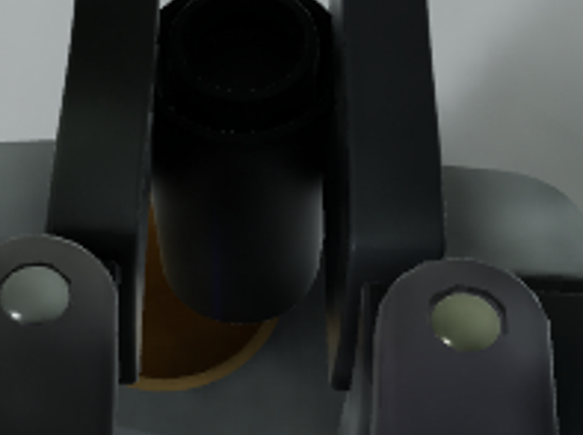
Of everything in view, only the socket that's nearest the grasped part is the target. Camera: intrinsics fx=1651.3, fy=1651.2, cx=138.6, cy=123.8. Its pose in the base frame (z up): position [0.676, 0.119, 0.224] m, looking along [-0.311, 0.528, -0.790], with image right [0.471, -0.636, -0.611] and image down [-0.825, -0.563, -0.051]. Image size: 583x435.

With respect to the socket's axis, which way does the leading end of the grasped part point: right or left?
Left
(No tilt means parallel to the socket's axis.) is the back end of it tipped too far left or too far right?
right
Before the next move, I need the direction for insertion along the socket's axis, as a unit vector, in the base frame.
[-0.67, 0.00, -0.75]
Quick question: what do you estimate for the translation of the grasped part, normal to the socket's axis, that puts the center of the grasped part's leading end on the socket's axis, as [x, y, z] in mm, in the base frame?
[-4.5, 4.6, 4.0]
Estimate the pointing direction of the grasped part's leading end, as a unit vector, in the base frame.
[-0.75, 0.02, -0.66]
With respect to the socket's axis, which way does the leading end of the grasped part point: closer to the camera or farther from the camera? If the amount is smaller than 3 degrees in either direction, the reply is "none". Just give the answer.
none
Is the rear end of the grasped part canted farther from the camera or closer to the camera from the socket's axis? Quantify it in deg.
Farther, 2 degrees
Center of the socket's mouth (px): (172, 283)
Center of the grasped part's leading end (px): (240, 258)
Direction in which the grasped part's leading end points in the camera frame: [0.04, 0.64, 0.77]
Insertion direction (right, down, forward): [0.14, 0.59, 0.80]
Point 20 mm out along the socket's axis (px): (146, 177)
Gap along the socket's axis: 3.5 mm
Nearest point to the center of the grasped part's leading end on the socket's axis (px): (168, 266)
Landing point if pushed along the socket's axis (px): (243, 275)
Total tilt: 7 degrees
